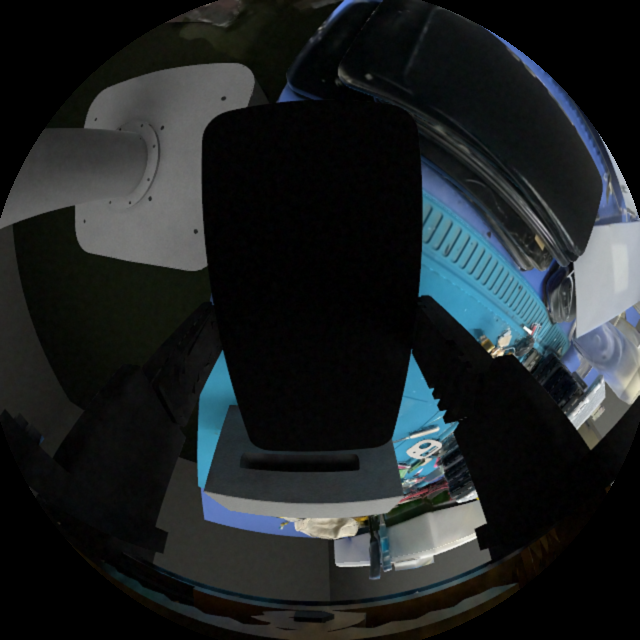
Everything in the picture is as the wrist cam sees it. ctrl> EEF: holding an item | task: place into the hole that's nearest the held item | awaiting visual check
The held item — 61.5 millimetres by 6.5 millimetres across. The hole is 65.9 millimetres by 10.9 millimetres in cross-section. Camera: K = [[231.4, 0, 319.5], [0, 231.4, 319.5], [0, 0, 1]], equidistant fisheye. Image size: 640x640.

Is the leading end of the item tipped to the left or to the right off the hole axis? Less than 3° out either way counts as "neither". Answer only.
neither
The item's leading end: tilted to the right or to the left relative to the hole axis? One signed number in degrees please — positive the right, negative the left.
-1
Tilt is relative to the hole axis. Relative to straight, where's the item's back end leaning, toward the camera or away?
It's leaning away from the camera.
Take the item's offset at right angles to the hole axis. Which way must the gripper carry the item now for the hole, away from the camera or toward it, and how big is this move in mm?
Away from the camera, 5.5 mm.
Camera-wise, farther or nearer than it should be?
Nearer
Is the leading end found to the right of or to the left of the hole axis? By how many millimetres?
right, 12.4 mm
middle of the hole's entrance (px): [298, 463]
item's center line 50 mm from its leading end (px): [317, 351]
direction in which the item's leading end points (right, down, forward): [0.03, 0.93, 0.37]
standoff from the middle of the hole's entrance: 26.1 mm
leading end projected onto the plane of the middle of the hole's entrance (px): [322, 468]
